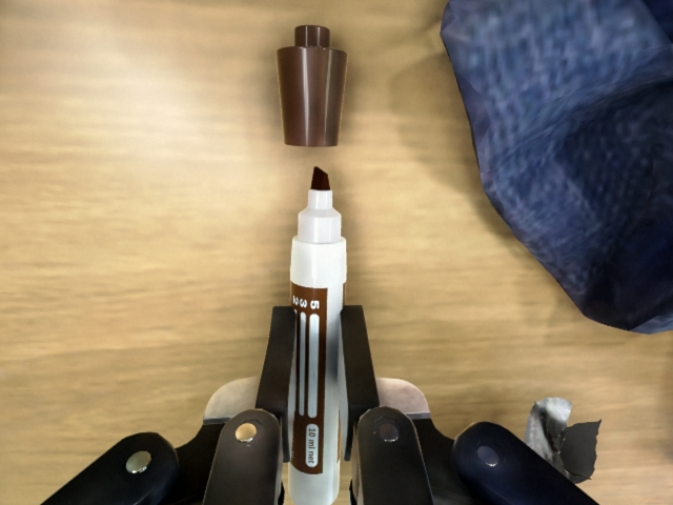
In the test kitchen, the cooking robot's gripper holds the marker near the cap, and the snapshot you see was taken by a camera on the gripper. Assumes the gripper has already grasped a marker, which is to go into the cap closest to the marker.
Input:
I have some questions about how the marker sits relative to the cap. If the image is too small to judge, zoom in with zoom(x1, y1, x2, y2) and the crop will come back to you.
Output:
zoom(250, 110, 410, 270)
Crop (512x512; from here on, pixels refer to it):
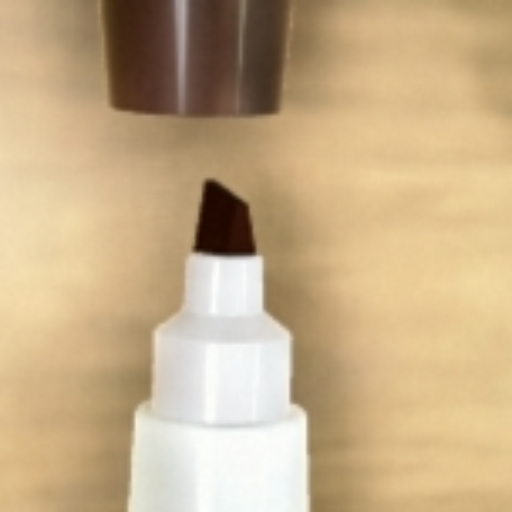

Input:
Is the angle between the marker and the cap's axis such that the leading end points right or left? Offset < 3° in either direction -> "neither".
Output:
neither

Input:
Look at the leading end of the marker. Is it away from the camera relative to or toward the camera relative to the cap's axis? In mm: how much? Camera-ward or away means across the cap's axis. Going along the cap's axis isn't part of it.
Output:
Hard to tell from this view: somewhere between 12.0 mm toward and 5.0 mm away. I'd look again from closer, or from another side.

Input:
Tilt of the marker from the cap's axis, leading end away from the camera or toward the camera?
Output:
away
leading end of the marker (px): [222, 179]
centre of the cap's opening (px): [195, 110]
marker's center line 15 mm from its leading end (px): [219, 348]
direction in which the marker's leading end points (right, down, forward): [0.03, -0.97, -0.25]

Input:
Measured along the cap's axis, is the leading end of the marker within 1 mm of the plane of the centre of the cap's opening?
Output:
no
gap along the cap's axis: 5.7 mm
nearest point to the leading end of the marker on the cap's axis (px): [195, 175]
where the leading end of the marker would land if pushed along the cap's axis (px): [223, 113]
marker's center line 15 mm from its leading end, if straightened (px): [219, 344]
